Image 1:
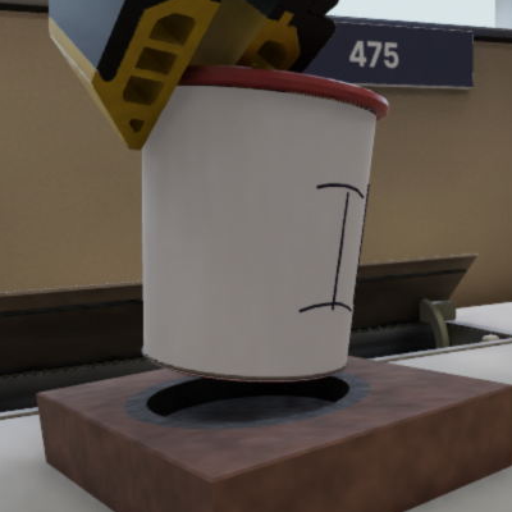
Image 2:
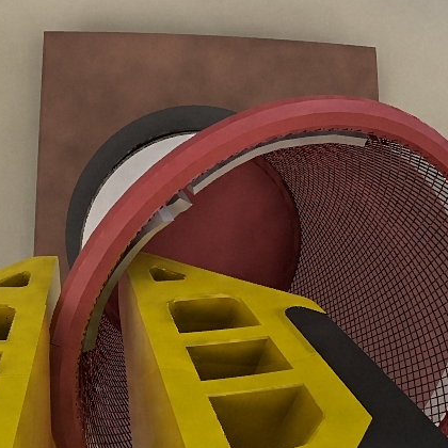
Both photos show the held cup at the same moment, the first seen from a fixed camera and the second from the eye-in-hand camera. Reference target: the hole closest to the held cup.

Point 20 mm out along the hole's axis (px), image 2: [203, 241]
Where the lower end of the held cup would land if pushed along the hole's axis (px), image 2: [190, 243]
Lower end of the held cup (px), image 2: [195, 248]
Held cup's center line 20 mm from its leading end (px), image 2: [210, 262]
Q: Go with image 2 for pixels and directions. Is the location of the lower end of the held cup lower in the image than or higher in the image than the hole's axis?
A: Lower
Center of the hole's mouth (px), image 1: [249, 392]
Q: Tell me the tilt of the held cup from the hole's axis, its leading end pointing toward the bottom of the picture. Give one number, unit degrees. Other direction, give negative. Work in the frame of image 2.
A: -5.8
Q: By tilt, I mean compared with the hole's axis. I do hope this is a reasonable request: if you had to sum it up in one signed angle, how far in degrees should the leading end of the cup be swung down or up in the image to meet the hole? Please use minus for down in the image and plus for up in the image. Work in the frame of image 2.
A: -5.8°
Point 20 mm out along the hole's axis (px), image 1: [245, 343]
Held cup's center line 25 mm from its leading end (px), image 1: [250, 295]
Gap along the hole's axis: 14.8 mm
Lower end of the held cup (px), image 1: [246, 358]
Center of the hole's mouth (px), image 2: [195, 235]
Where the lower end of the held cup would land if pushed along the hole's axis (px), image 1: [249, 394]
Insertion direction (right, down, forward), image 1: [0.05, 0.97, 0.22]
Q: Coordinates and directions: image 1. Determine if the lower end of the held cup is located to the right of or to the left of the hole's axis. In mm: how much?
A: 0.0 mm
